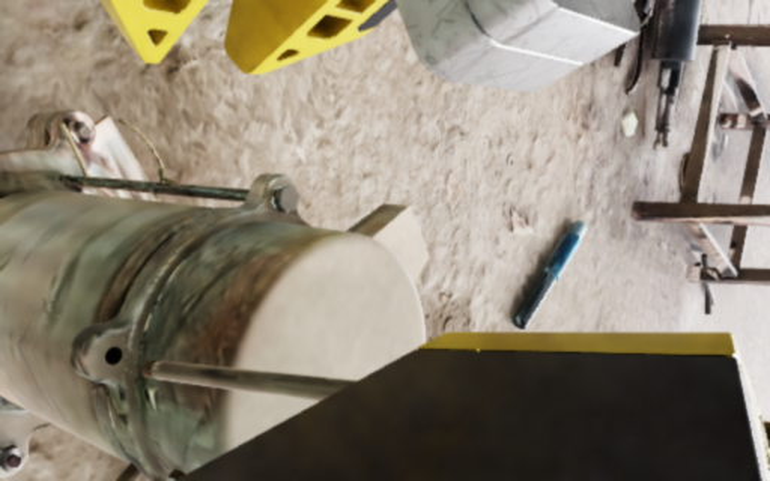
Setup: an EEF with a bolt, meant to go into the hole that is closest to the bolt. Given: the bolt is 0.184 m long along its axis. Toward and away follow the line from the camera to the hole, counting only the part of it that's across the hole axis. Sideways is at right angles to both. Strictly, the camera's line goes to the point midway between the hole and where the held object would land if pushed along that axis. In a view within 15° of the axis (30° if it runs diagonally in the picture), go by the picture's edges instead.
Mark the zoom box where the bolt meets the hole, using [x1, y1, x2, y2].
[80, 311, 250, 481]
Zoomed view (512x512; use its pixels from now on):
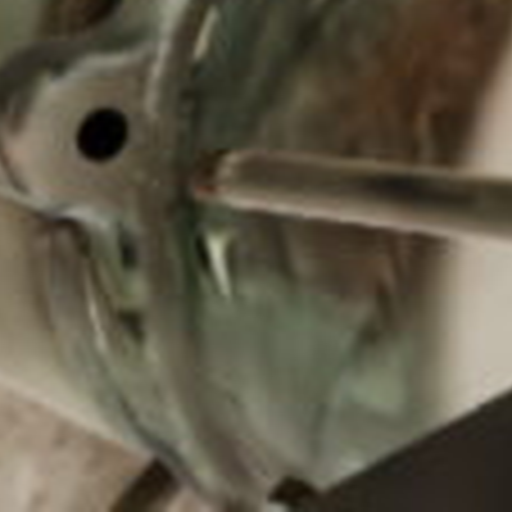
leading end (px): (206, 173)
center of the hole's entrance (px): (102, 134)
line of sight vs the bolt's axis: 26 degrees
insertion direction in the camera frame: [-0.77, -0.09, 0.63]
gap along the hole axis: 21.9 mm
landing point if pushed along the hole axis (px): (88, 130)
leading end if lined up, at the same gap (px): (221, 177)
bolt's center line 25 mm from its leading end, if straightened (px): (361, 229)

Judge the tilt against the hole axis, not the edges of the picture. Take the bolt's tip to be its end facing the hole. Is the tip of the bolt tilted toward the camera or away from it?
away

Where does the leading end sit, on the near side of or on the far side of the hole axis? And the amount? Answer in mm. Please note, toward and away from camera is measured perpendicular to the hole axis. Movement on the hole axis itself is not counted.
near side, 1.8 mm

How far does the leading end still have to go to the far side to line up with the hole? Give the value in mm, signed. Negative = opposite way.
1.8
